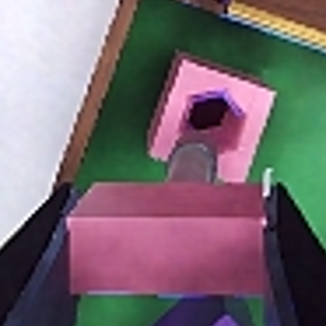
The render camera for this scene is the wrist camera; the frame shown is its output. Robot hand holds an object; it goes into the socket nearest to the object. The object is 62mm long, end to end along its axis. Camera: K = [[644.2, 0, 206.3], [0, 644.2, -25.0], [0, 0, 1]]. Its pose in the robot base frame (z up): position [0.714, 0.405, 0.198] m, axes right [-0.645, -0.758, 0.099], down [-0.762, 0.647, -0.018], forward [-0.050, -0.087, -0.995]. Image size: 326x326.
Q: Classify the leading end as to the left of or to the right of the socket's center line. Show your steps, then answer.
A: Leading end at (195, 153), socket at (213, 123)
Gap along the axis ≈ 8.6 mm
Pushed straight in, it lands at (193, 144)
Its miss has a component of 19.9 px left
Scale that way ≈ 3.87 px/mm
Offset = 19.9 / 3.87 = 5.1 mm
Answer: left
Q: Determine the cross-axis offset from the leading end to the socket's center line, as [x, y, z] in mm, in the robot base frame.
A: [0.7, -7.3, 0.0]
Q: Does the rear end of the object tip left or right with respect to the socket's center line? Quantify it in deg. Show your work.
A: Leading end at (195, 153)
50 mm back along its center line: (174, 227)
If it were straight, that would be at (220, 230)
The difference has a component of 45.9 px left
At about 5.99 px/mm, that's 45.9 / 5.99 = 7.7 mm
Its rear end leans asin(7.7 / 50) = 9° that way, so its leading end points right
Answer: 9 degrees left
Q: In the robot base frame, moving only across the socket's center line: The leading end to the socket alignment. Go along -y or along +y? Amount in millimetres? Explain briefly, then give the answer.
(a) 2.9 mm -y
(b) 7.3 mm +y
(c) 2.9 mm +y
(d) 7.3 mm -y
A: Move right ≈ 5.1 mm, along [-0.65, -0.76, 0.00]
Move toward the bottom of the picture ≈ -5.3 mm, along [-0.76, 0.65, 0.00]
y: 5.1 × -0.76 + -5.3 × 0.65 = -7.3 mm
Answer: d
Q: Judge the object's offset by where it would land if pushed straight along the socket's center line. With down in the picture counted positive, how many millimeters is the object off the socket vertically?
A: 5.3 mm
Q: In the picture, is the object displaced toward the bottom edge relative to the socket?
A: Yes
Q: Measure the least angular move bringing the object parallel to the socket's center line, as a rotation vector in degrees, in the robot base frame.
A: [6, -6, 0]
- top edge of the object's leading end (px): (195, 129)
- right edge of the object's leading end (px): (219, 153)
